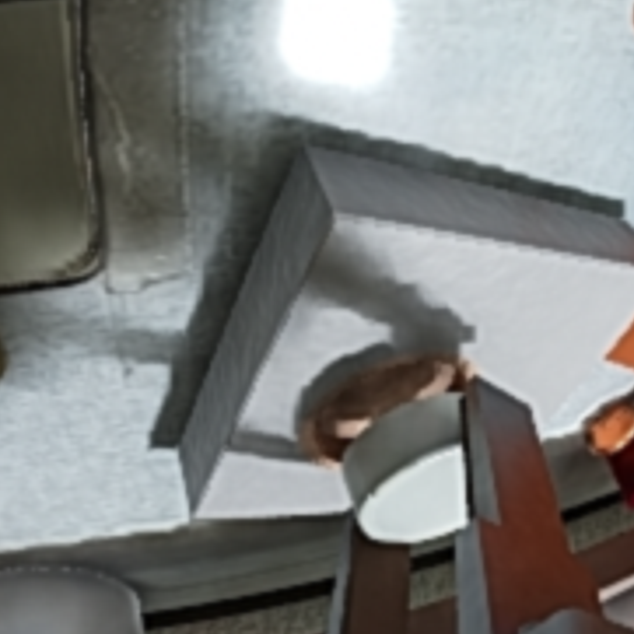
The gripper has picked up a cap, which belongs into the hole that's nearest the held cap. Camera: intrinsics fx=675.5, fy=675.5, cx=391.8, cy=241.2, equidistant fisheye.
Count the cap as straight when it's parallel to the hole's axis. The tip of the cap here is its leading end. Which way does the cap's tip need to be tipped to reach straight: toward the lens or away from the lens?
Toward the lens, by 3°.

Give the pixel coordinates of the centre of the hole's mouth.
(393, 417)

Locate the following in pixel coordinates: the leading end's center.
(421, 445)

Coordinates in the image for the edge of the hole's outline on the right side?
(469, 383)

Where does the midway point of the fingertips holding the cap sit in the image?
(433, 465)

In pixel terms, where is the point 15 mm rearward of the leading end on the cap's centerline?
(443, 494)

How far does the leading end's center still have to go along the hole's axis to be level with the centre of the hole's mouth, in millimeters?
11.5 mm

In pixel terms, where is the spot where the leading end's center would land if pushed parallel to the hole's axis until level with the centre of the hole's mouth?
(404, 409)

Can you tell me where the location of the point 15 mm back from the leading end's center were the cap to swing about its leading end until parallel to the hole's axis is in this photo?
(444, 496)
